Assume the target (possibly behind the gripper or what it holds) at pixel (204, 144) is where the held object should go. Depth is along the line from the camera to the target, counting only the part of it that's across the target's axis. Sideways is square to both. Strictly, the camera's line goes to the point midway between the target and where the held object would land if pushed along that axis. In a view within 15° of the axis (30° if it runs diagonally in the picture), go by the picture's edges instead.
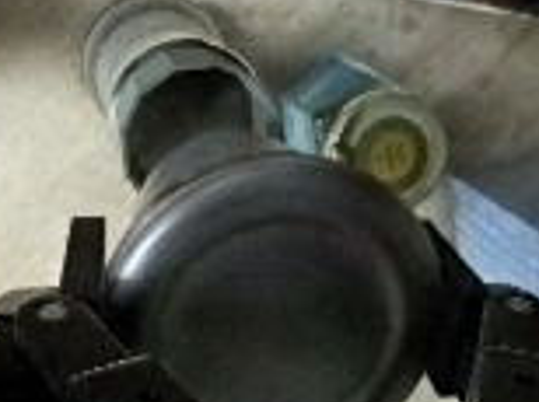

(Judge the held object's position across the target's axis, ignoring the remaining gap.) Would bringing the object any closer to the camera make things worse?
No
